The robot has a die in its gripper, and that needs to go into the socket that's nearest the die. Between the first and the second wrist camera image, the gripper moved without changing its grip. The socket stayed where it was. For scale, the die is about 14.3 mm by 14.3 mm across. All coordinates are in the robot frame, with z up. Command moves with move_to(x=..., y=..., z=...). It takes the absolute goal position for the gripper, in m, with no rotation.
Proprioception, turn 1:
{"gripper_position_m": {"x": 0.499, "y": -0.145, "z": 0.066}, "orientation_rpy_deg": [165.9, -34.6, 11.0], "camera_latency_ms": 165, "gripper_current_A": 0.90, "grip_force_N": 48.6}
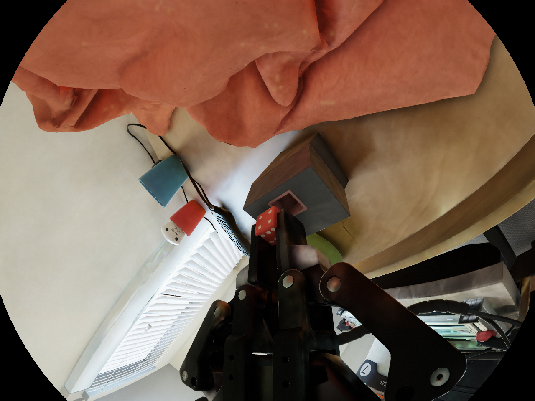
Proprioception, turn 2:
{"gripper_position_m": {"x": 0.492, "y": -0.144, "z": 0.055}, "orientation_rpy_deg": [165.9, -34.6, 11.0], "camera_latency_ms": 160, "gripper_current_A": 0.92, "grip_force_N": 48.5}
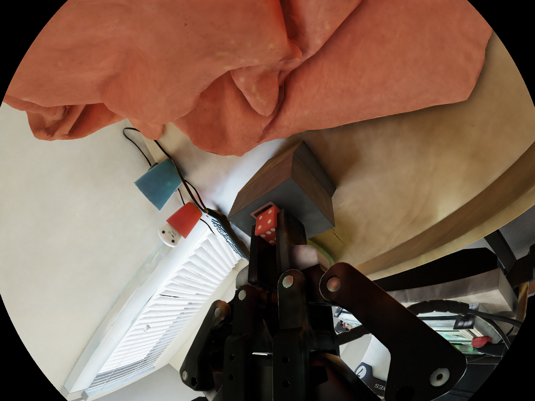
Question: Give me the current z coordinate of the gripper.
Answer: 0.055

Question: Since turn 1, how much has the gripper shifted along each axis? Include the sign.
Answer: {"x": -0.007, "y": 0.001, "z": -0.011}
